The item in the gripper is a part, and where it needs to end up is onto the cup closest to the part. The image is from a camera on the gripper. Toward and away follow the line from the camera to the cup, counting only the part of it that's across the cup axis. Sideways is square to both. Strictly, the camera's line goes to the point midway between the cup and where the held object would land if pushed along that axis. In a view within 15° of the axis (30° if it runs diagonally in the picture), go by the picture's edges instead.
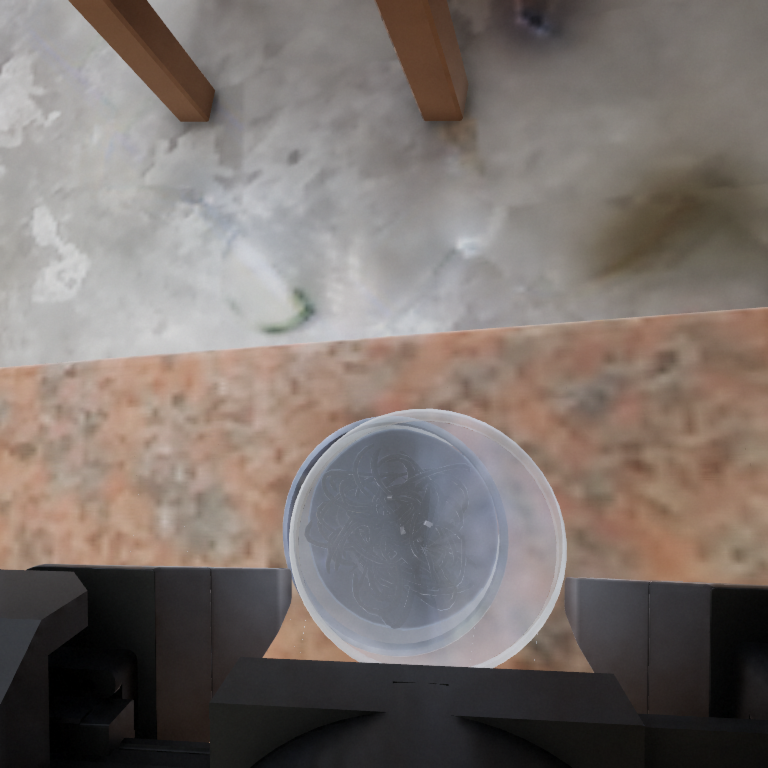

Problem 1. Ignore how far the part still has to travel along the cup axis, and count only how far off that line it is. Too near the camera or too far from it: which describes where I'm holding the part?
Too near the camera.
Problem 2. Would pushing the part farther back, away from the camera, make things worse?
No
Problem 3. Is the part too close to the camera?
Yes.
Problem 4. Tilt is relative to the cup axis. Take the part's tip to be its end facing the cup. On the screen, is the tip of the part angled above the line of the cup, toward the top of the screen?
Yes
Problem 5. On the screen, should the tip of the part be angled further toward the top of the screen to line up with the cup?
No
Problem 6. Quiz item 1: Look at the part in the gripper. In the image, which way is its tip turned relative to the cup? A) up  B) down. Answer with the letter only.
A
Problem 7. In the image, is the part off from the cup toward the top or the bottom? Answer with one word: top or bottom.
bottom
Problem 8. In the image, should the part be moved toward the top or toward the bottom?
Top
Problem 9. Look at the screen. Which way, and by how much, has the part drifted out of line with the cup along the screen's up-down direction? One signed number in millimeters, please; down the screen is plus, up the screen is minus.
+8 mm
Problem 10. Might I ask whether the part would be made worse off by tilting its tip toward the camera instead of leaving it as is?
No
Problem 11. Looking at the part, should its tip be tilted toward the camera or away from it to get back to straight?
toward
